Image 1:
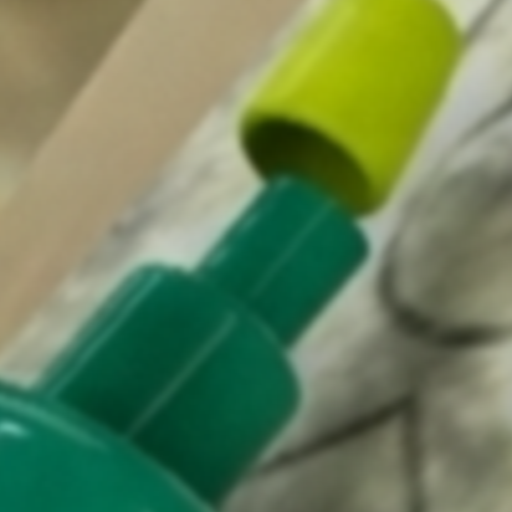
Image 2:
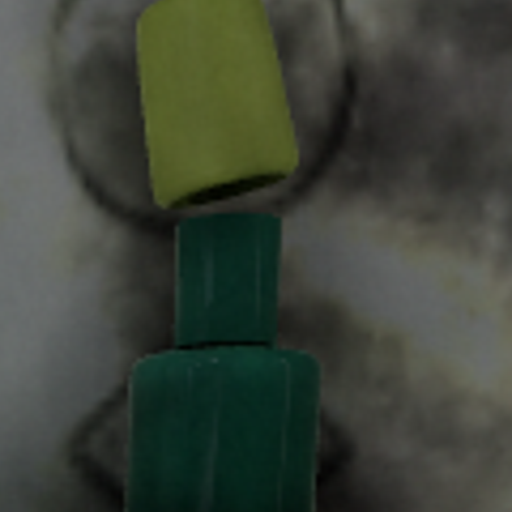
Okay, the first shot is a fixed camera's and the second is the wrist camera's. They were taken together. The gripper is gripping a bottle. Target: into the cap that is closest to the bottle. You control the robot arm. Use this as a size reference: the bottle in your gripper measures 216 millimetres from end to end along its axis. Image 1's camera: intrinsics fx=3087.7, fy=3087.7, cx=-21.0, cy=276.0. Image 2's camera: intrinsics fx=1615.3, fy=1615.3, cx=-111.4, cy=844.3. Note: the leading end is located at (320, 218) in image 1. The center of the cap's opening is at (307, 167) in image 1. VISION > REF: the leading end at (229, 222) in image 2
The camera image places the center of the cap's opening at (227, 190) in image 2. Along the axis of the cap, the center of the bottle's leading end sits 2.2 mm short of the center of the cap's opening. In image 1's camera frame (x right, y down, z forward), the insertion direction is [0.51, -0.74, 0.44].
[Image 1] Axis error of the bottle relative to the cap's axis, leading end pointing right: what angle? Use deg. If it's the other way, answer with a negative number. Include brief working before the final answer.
Leading end at (320, 218)
20 mm back along its center line: (138, 430)
If it were straight, that would be at (180, 439)
The difference has a component of 39.9 px left
At about 15.03 px/mm, that's 39.9 / 15.03 = 2.7 mm
Its tail end leans asin(2.7 / 20) = 8° that way, so its leading end points right
Final answer: +8

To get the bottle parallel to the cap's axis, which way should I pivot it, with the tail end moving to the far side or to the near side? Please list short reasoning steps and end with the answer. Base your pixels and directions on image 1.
If it were straight, the bottle would be seen about 60° from end-on
It's seen about 70° from end-on
Its tail end leans 70 - 60 = 10° to the far side, so its leading end points to the near side
Final answer: near side

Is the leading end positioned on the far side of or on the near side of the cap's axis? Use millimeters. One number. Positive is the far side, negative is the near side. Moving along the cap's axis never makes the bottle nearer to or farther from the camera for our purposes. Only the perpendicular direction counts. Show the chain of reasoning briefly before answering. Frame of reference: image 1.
Image 1: leading end at (320, 218), cap at (307, 167)
Image 2: leading end at (229, 222), cap at (227, 190)
Let g be the gap along the axis, d the offset away from image 1's camera, and s the offset to the right in image 1
s ≈ 2.6 mm
In image 1 it looks 2.5 mm out along the axis: 0.86 g + 0.51 d = 2.5
In image 2 it looks -0.3 mm across the axis (right is positive): -0.95 d + 0.32 s = -0.3
Solving: g = 2.2 mm, d = 1.2 mm
Final answer: +1.2

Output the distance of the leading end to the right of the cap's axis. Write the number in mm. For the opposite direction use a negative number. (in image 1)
+2.6
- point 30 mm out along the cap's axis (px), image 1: (92, 503)
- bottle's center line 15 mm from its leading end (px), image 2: (223, 406)
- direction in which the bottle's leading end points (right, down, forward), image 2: [0.00, -0.98, -0.19]
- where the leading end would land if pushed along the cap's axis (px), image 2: (224, 195)
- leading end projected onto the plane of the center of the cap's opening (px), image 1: (335, 195)
